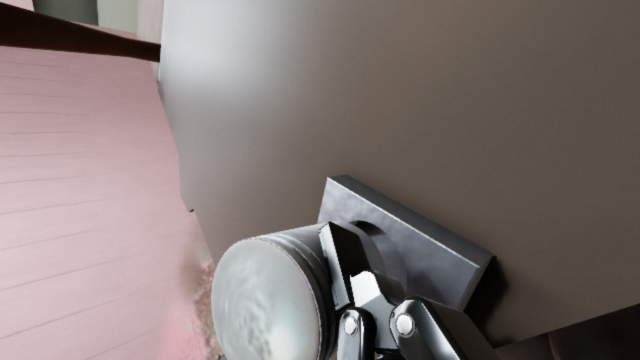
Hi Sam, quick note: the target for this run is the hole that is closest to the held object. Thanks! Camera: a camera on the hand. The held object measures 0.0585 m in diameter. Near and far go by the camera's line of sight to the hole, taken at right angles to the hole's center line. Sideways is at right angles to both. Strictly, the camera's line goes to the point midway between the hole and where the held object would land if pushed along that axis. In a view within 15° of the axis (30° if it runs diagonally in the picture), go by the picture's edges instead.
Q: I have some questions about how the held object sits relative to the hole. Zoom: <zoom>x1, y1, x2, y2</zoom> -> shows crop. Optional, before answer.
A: <zoom>220, 90, 490, 360</zoom>
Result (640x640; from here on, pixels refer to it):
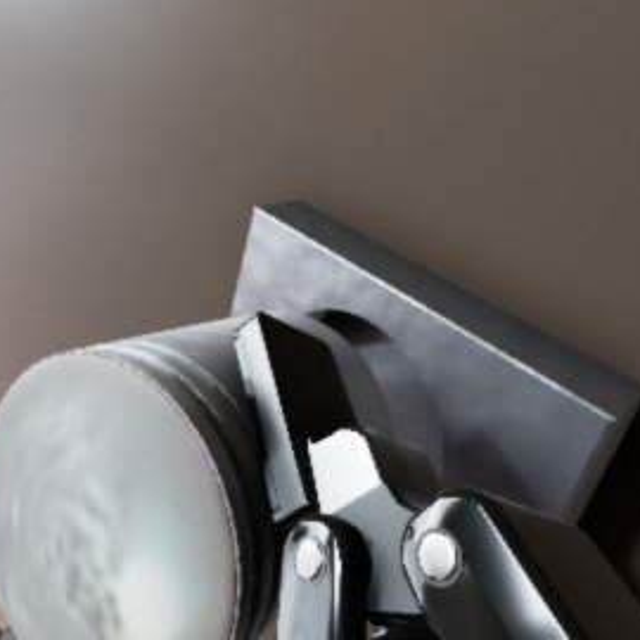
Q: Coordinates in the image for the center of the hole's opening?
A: [344, 415]
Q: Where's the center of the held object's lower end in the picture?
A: [283, 425]
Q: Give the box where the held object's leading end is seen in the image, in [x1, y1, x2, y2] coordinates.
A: [191, 310, 394, 545]
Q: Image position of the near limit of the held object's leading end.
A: [376, 376]
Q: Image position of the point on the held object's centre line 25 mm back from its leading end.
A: [229, 454]
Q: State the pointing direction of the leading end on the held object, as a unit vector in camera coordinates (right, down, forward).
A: [0.54, 0.03, 0.84]
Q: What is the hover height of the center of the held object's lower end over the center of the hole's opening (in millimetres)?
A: 22.0
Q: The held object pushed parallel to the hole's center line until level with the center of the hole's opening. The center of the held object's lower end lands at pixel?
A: [337, 399]
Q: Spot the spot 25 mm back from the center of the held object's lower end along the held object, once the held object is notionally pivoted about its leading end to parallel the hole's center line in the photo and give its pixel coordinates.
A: [207, 462]
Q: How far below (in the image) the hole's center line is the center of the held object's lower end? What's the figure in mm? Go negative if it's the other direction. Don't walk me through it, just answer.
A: -4.7
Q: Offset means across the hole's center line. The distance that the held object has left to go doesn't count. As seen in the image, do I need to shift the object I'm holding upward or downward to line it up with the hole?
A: downward
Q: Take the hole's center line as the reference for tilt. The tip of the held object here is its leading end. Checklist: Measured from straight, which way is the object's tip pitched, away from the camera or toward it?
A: The tip is pitched 18° away from the camera.
